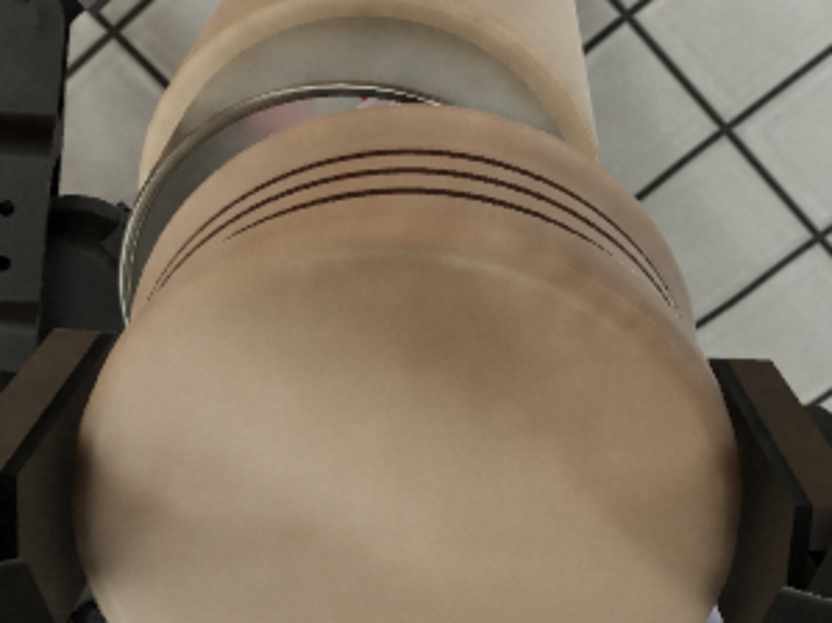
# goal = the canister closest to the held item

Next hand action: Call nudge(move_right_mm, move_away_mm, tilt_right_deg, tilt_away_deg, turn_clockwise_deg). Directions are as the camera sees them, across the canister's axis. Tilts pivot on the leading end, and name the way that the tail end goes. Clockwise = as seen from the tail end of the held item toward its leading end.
nudge(-8.2, -1.8, -2, 0, 0)
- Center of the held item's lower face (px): x=414, y=363
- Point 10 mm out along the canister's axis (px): x=344, y=347
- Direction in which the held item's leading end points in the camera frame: [-0.02, -0.38, 0.92]
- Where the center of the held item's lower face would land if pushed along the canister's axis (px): x=418, y=326
